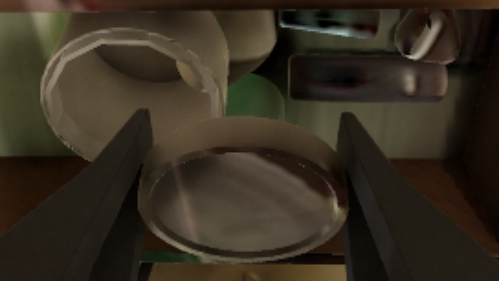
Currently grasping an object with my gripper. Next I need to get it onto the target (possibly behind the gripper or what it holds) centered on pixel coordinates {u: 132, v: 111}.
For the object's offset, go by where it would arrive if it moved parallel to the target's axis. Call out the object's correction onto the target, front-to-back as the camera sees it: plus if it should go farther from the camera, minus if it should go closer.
-8 mm
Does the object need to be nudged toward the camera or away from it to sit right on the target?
Toward it
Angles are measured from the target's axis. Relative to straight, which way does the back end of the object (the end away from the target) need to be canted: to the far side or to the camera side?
Camera side
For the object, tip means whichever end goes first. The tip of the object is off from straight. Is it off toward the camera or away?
toward
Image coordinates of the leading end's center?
(243, 181)
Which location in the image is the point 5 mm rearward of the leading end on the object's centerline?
(242, 198)
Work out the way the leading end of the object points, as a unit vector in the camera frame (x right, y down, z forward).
[0.04, -0.73, 0.68]
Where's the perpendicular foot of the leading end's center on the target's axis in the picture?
(123, 145)
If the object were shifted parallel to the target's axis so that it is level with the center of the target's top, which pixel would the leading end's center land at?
(243, 146)
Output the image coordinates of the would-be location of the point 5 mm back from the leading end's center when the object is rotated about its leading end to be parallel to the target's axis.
(242, 195)
